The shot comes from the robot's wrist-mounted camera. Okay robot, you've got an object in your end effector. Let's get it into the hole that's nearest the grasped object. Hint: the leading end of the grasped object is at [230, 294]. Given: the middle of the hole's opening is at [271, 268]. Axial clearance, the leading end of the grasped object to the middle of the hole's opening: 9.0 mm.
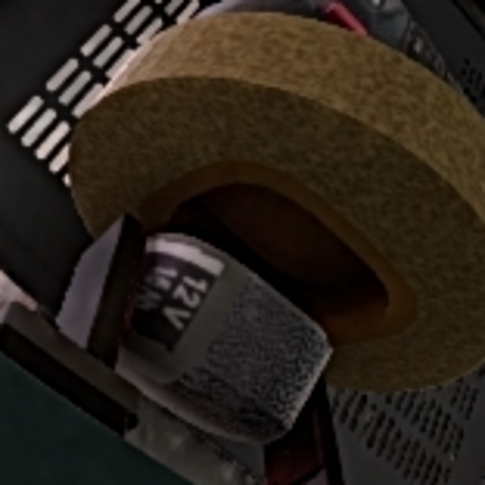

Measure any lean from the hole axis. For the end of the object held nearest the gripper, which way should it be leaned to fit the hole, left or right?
right
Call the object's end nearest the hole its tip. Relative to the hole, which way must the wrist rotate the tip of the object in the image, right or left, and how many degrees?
Left, 3 degrees
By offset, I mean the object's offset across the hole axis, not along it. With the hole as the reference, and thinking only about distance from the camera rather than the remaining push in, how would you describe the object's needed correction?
Closer to the camera
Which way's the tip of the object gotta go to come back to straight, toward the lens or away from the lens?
Away
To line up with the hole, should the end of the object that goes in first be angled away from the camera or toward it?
away
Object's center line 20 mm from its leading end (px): [188, 361]
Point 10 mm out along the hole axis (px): [255, 299]
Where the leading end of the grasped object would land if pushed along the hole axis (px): [244, 267]
